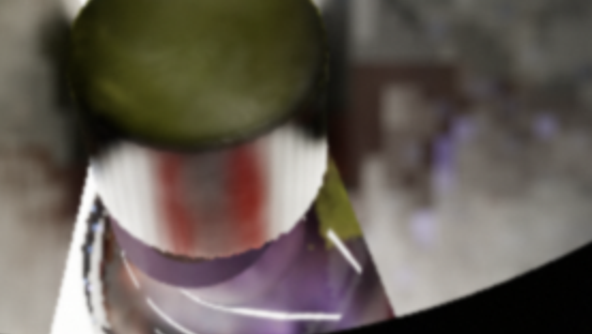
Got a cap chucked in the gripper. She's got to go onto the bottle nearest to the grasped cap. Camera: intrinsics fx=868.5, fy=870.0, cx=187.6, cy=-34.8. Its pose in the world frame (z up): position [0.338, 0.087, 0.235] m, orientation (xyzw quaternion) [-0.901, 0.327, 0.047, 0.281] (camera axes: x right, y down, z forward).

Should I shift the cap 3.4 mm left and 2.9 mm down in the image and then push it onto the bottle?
Not yet. Tilt the cap's tail end 10.6° left and 16.0° down in the image, pivoting on its leading end. Then make that move, and push it straight on.
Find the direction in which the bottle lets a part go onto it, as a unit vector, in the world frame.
[0.00, 0.00, -1.00]
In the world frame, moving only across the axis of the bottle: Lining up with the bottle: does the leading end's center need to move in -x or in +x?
-x
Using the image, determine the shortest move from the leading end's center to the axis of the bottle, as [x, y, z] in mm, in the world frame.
[-4.4, -0.4, 0.0]
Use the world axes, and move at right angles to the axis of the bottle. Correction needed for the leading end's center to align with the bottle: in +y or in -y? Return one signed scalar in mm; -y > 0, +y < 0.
0.4
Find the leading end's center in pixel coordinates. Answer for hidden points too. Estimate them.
(208, 150)
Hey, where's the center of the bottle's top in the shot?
(195, 192)
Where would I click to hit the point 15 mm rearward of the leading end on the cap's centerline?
(199, 68)
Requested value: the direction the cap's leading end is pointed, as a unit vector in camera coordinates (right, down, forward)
[0.08, 0.71, 0.70]
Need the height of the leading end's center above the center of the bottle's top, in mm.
6.7
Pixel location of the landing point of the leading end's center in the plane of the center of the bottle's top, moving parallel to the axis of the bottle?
(222, 166)
